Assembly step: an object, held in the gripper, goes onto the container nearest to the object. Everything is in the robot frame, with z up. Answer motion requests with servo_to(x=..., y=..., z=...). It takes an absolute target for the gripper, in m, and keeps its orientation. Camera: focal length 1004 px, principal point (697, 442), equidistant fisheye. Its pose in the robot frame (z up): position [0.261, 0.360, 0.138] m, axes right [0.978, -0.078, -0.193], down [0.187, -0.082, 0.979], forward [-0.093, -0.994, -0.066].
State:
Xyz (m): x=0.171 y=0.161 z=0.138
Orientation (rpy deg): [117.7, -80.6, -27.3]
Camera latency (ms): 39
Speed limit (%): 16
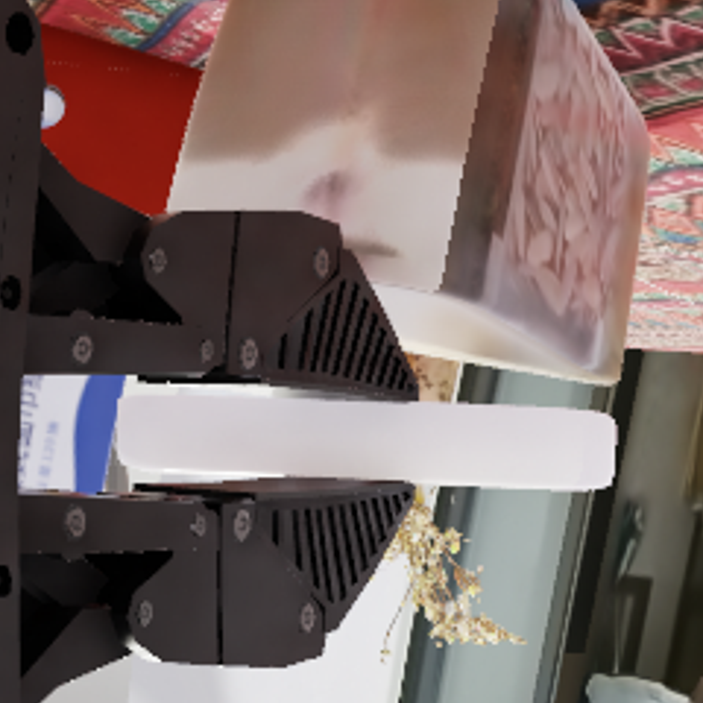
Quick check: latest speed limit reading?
16%

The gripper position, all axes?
x=0.171 y=0.161 z=0.138

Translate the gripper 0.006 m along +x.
servo_to(x=0.177, y=0.161, z=0.138)
